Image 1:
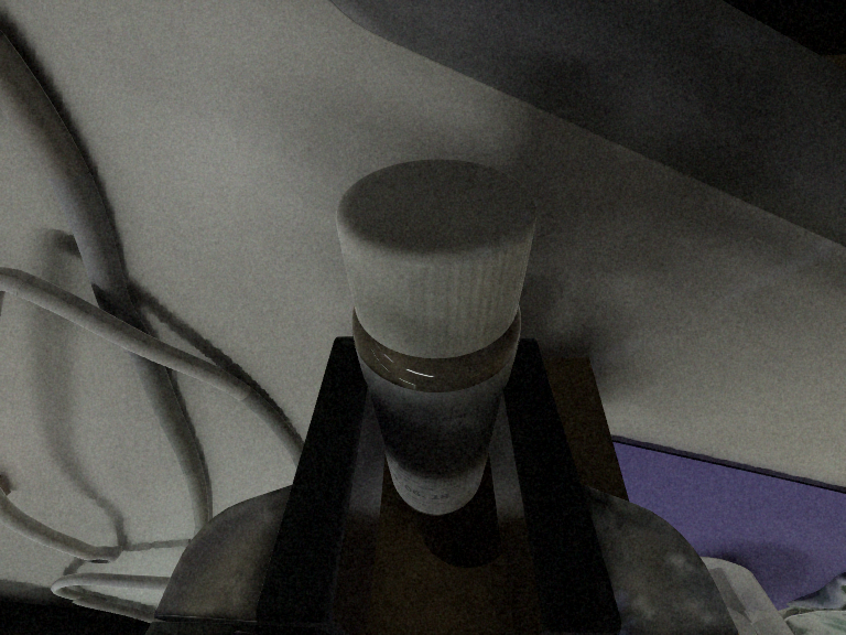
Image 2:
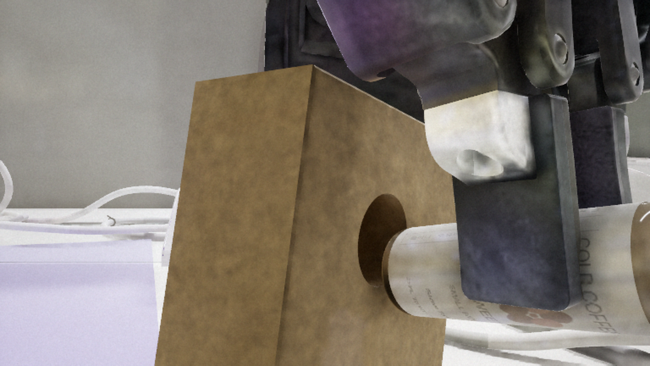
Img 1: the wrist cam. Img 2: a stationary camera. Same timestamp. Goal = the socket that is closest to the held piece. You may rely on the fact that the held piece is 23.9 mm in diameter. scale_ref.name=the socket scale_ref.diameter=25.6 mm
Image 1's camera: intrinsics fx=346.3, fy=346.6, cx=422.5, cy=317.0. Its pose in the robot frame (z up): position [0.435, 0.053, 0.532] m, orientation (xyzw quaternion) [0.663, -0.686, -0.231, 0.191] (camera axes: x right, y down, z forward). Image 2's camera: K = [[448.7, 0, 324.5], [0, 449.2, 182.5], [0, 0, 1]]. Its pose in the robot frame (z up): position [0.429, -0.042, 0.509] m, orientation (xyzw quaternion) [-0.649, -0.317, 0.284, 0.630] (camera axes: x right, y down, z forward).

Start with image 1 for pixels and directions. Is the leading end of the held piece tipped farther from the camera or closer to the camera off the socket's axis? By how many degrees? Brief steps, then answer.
If it were straight, the held piece would be seen about 34° from end-on
It's seen about 19° from end-on
Its back end leans 34 - 19 = 15° closer to the camera, so its leading end points farther from the camera
Answer: 15° farther
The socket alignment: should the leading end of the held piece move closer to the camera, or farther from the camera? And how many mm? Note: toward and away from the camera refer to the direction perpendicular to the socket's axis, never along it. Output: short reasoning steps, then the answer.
Image 1: leading end at (436, 468), socket at (466, 508)
Image 2: leading end at (408, 271), socket at (384, 240)
Let g be the gap along the axis, d the offset away from image 1's camera, and s the offset to the right in image 1
s ≈ -3.6 mm
In image 1 it looks 11.3 mm out along the axis: 0.47 g + 0.88 d + 0.03 s = 11.3
In image 2 it looks 7.8 mm out along the axis: 0.86 g + 0.25 d - 0.44 s = 7.8
Solving: g = 4.1 mm, d = 10.8 mm
Answer: 10.8 mm closer
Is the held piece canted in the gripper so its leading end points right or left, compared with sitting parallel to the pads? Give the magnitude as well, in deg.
0°
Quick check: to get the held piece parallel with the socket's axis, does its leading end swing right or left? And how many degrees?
8° right
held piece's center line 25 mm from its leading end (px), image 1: (436, 426)
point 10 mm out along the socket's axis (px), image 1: (458, 486)
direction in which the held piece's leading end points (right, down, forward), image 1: [0.03, 0.68, 0.73]
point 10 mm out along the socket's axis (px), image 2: (417, 245)
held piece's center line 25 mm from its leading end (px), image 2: (487, 270)
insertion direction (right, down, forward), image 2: [-0.78, -0.05, 0.62]
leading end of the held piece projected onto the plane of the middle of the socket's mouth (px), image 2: (395, 268)
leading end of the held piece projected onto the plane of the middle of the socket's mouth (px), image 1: (439, 476)
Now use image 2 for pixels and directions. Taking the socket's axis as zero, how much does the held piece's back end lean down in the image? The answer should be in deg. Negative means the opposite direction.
-9
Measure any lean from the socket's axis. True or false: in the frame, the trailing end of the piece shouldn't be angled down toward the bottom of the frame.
False
